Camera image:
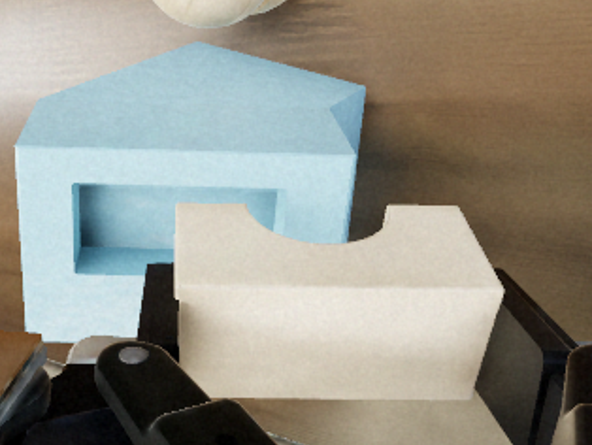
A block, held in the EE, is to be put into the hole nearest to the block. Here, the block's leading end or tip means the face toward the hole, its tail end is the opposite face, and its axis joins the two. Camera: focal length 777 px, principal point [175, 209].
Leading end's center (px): [310, 257]
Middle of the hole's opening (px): [178, 232]
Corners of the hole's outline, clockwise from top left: [71, 182], [287, 188], [278, 279], [74, 274]
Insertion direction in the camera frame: [-0.01, -0.43, 0.90]
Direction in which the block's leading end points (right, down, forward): [0.00, -0.55, 0.84]
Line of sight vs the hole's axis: 27 degrees
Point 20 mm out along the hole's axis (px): [178, 266]
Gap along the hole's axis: 49.8 mm
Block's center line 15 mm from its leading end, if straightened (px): [321, 292]
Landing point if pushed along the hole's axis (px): [281, 170]
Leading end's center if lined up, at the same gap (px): [180, 330]

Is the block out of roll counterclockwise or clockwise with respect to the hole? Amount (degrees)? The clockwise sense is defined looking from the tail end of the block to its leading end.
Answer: 1 degree counterclockwise

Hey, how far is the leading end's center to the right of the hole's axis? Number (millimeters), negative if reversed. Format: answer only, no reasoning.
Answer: 32.1

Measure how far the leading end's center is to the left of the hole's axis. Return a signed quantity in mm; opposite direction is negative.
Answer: -32.1

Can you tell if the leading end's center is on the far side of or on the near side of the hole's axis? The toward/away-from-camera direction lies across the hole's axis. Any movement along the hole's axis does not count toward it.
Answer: Near side

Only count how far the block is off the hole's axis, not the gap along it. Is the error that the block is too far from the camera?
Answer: No

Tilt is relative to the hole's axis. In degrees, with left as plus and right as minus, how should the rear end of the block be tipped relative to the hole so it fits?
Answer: -2°

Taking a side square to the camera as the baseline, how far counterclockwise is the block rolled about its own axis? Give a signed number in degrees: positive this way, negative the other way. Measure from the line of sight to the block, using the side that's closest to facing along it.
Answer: -17

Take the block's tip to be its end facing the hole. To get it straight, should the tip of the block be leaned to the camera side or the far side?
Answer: Lean it 7° to the far side.

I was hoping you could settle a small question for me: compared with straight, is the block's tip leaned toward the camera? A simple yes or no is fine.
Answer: Yes
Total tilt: 7 degrees
